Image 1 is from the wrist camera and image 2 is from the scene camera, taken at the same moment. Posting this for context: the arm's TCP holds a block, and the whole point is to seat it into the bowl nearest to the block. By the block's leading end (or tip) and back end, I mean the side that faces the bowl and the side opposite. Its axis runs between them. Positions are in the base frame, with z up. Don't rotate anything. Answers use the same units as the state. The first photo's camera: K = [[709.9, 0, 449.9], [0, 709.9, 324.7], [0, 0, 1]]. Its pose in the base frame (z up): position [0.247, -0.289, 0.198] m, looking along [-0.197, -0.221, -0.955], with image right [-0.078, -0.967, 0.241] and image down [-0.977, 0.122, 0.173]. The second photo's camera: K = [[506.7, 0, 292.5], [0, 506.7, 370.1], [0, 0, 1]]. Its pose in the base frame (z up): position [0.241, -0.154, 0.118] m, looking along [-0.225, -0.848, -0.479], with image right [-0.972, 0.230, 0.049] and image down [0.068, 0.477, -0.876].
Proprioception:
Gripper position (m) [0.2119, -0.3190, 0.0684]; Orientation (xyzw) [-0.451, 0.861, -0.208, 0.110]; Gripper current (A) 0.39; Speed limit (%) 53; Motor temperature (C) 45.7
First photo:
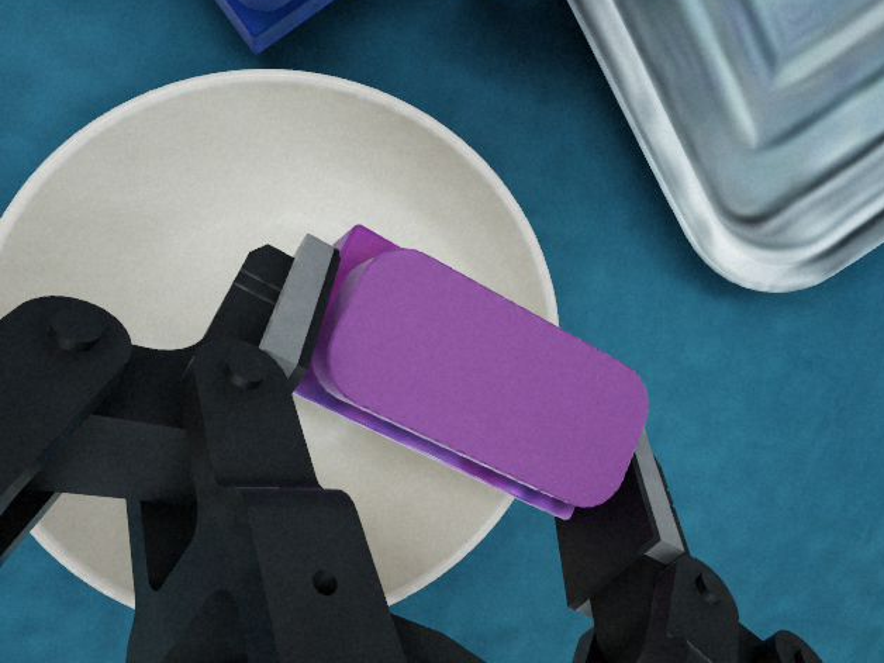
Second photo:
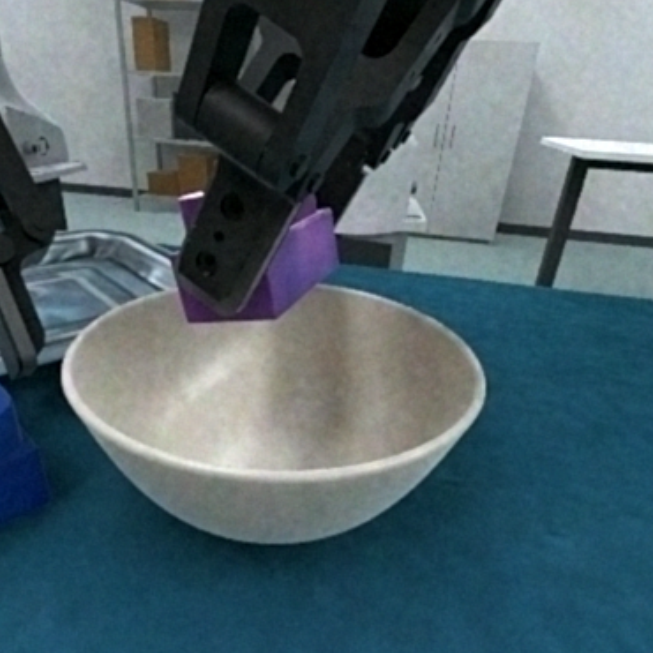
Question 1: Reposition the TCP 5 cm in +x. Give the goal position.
[0.2619, -0.3190, 0.0684]
